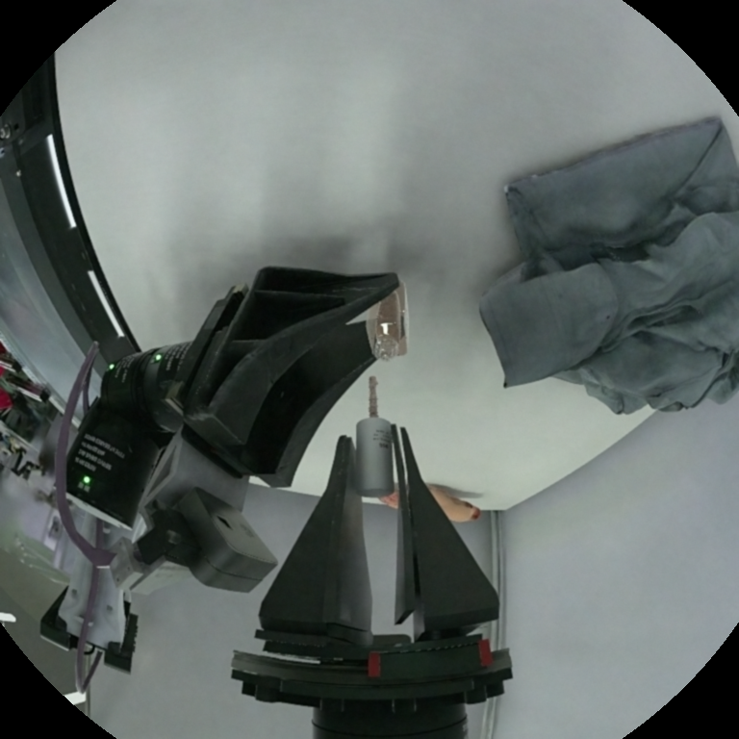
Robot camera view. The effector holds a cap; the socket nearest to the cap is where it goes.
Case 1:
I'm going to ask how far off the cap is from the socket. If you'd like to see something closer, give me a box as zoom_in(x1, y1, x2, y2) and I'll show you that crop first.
zoom_in(320, 320, 440, 440)
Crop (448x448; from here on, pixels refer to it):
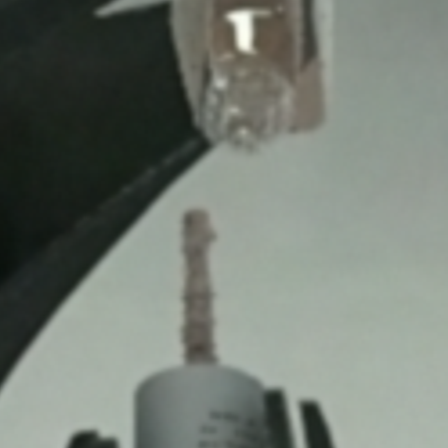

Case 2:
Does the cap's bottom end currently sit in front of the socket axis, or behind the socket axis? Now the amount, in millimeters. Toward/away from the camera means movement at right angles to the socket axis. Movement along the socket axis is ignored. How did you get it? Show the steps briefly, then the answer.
Leading end at [196, 211], socket at [246, 133]
Gap along the axis ≈ 15.3 mm
Pushed straight in, it lands at [205, 120]
Its miss has a component of 10.2 px toward the viewer
Scale that way ≈ 5.1 px/mm
Offset = 10.2 / 5.1 = 2.0 mm
=> in front, 2.0 mm

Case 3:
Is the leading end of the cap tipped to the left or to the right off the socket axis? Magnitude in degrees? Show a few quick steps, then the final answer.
Leading end at [196, 211]
20 mm back along its center line: [199, 354]
If it were straight, that would be at [182, 351]
The difference has a component of 16.9 px to the right
At about 8.89 px/mm, that's 16.9 / 8.89 = 1.9 mm
Its rear end leans asin(1.9 / 20) = 5° that way, so its leading end points to the left
=> left, 5°

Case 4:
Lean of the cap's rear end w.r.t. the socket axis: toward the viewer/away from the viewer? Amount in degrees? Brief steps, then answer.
If it were straight, the cap would be seen about 52° from end-on
It's seen about 53° from end-on
Its rear end leans 53 - 52 = 1° away from the viewer, so its leading end points toward the viewer
=> away, 1°

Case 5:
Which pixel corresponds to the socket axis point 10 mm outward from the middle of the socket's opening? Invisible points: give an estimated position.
[243, 192]
